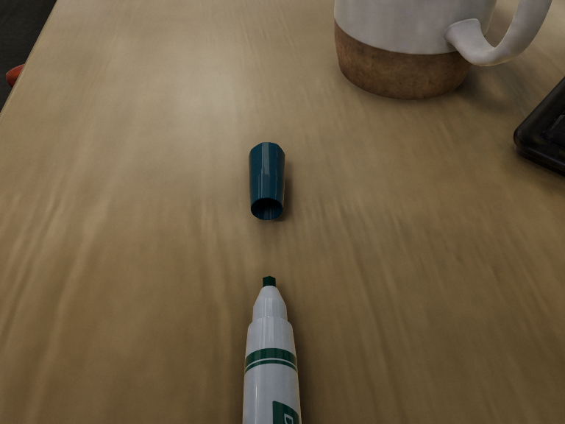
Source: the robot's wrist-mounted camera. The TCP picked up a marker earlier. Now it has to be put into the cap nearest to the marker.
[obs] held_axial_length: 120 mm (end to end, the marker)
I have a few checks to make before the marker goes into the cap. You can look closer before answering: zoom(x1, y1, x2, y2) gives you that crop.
zoom(160, 170, 380, 390)
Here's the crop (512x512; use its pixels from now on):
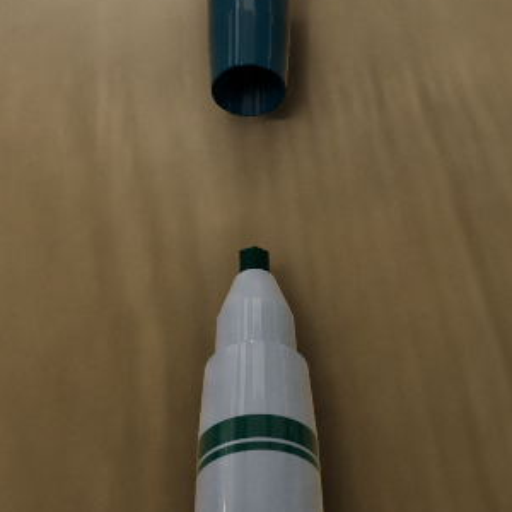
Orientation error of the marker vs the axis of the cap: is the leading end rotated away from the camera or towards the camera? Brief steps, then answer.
If it were straight, the marker would be seen about 53° from end-on
It's seen about 50° from end-on
Its back end leans 53 - 50 = 3° towards the camera, so its leading end points away from the camera
Final answer: Away
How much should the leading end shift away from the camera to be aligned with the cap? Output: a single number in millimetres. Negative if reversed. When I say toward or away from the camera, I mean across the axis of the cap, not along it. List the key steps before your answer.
Leading end at x=250, y=247, cap at x=248, y=90
Gap along the axis ≈ 33.6 mm
Pushed straight in, it lands at x=250, y=102
Its miss has a component of 11.8 px away from the camera
Scale that way ≈ 3.82 px/mm
Offset = 11.8 / 3.82 = 3.1 mm
Final answer: -3.1
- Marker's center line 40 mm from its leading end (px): x=254, y=467
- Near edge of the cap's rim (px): x=248, y=65
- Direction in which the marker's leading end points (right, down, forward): [-0.03, -0.68, 0.73]
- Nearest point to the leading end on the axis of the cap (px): x=248, y=236
